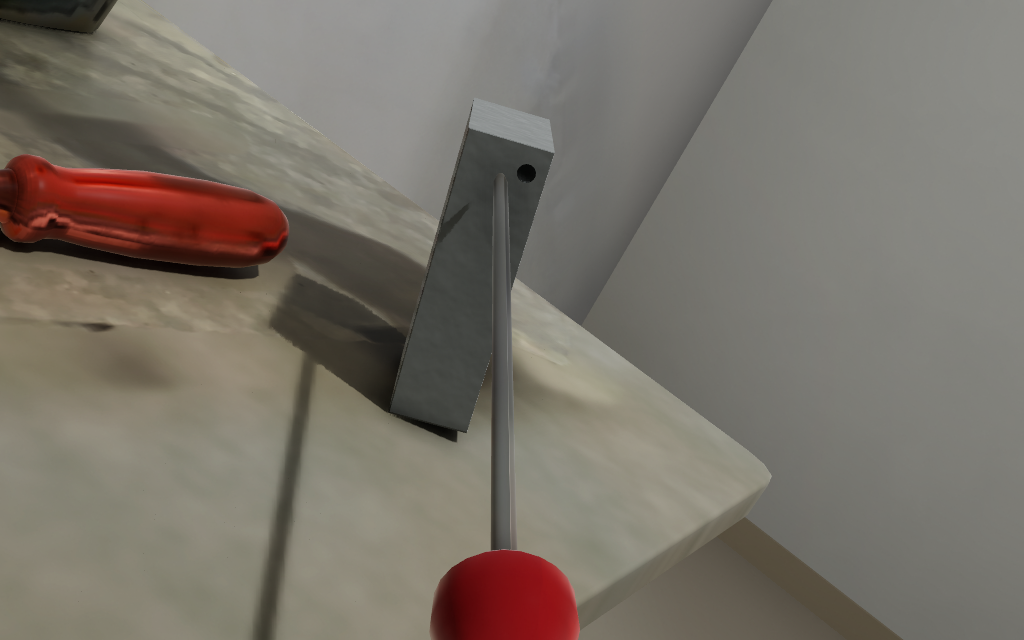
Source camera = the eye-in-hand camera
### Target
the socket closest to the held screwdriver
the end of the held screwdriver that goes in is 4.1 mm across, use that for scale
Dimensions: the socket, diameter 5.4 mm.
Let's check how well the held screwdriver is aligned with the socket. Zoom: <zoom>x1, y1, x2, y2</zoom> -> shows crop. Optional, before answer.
<zoom>460, 140, 570, 250</zoom>
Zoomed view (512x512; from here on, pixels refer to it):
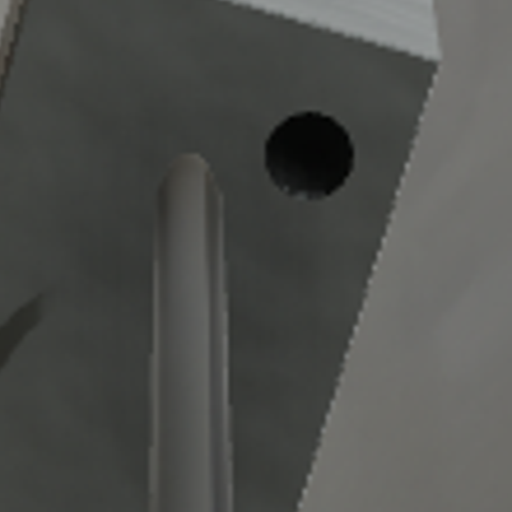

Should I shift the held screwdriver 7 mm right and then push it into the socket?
Not yet. Tilt the held screwdriver's rear end 7.8 deg up in the image, pivoting on its leading end. Then make that move, and slide it straight in.
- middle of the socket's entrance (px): (309, 156)
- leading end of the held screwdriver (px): (188, 160)
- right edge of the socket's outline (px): (354, 156)
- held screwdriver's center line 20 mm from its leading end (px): (188, 292)
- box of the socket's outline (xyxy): [265, 111, 353, 200]
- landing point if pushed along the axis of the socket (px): (188, 148)
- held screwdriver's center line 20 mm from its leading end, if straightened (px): (184, 246)
